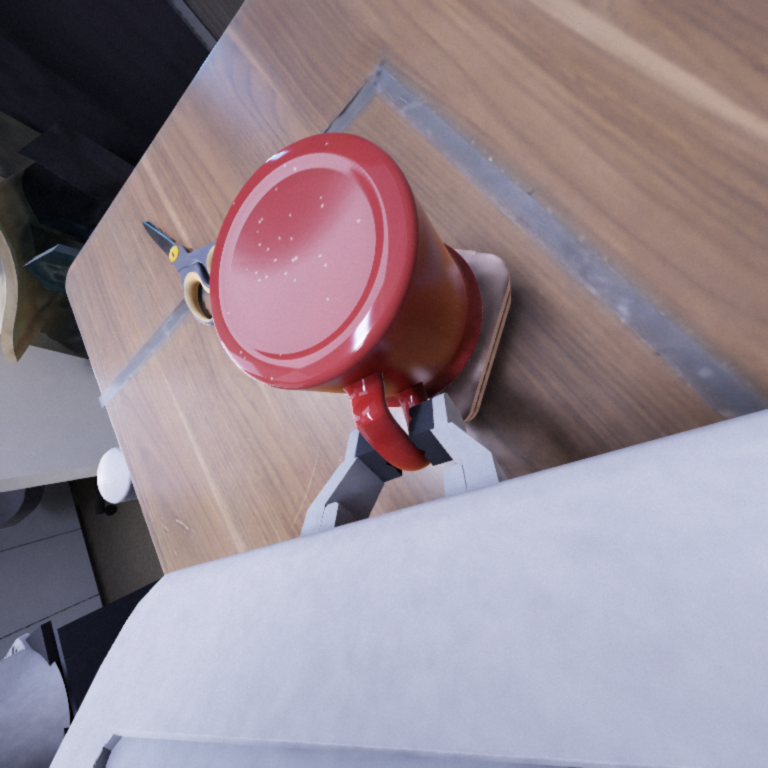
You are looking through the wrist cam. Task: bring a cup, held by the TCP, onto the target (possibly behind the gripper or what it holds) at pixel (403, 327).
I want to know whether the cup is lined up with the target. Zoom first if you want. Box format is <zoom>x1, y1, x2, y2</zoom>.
<zoom>190, 160, 520, 490</zoom>
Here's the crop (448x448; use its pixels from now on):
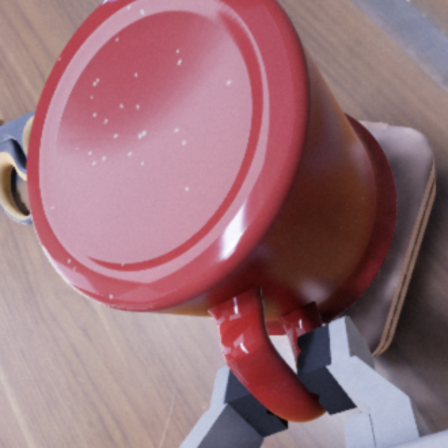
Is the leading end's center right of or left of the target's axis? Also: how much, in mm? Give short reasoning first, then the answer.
Leading end at (276, 219), target at (290, 227)
Gap along the axis ≈ 15.3 mm
Pushed straight on, it lands at (289, 227)
Its miss has a component of 0.6 px left
Scale that way ≈ 2.18 px/mm
Offset = 0.6 / 2.18 = 0.3 mm
=> 0.3 mm left
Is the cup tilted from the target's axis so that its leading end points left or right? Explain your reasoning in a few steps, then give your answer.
Leading end at (276, 219)
50 mm back along its center line: (208, 177)
If it were straight, that would be at (214, 177)
The difference has a component of 6.2 px left
At about 3.0 px/mm, that's 6.2 / 3.0 = 2.1 mm
Its back end leans asin(2.1 / 50) = 2° that way, so its leading end points right
=> right
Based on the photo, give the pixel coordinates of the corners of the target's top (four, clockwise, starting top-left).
(231, 118), (424, 139), (360, 357), (182, 298)
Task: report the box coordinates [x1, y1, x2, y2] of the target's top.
[182, 118, 424, 357]
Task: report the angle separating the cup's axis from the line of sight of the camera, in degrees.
28
